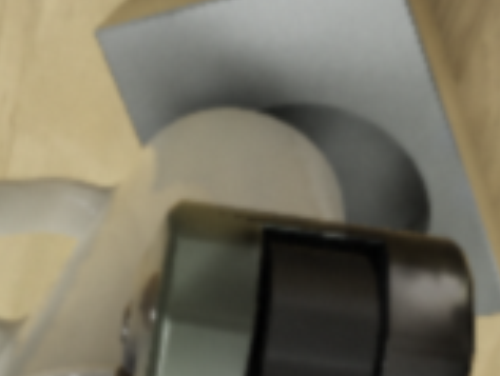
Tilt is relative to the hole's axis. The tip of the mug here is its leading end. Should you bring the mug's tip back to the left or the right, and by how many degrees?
The right, 4.5°

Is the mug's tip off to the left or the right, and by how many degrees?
The left, 4.5°

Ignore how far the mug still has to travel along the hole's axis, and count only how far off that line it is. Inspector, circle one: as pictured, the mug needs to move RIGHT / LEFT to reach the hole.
Right

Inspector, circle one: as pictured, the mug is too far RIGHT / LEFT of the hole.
Left

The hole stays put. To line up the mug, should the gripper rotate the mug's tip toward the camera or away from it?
Rotate the tip 4.8° toward the camera.
